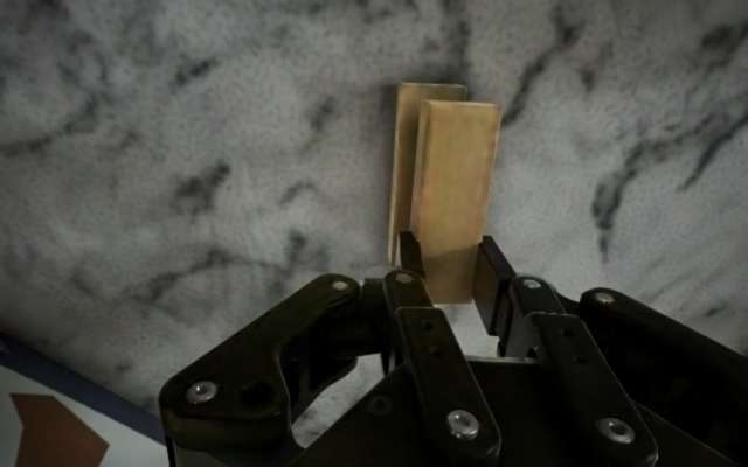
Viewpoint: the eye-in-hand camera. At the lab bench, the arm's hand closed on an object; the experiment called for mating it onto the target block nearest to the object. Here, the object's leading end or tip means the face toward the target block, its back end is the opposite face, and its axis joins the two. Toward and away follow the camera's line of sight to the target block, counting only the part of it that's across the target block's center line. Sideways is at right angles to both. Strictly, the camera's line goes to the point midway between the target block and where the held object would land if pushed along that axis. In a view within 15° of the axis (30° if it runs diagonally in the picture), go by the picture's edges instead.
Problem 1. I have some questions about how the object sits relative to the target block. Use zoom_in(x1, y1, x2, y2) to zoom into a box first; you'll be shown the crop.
zoom_in(240, 0, 600, 360)
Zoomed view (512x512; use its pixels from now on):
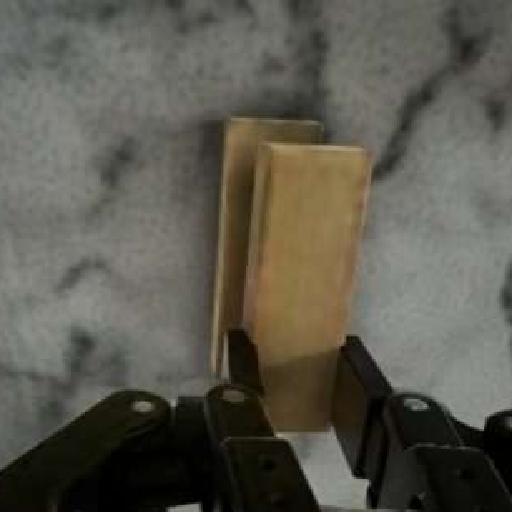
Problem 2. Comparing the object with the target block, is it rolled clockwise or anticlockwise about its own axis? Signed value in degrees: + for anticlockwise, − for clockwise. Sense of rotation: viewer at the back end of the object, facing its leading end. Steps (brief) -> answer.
Across its leading end, its midline runs from (244, 285) to (333, 287)
Matched to the target block, that would run from (244, 286) to (333, 286)
So it's rolled about 1° clockwise
So: -1
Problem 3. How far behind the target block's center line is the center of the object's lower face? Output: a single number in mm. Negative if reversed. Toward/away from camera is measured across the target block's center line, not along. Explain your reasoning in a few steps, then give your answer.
Leading end at (289, 286), target block at (265, 261)
Gap along the axis ≈ 8.2 mm
Pushed straight on, it lands at (283, 277)
Its miss has a component of 23.1 px away from the viewer
Scale that way ≈ 3.36 px/mm
Offset = 23.1 / 3.36 = 6.9 mm
So: 6.9
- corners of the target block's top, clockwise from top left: (228, 119), (325, 122), (296, 381), (213, 380)
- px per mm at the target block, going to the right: 3.6
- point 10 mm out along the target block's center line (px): (270, 272)
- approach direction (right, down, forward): [-0.04, -0.38, 0.92]
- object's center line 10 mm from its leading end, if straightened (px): (296, 298)
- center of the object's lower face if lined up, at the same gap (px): (269, 270)
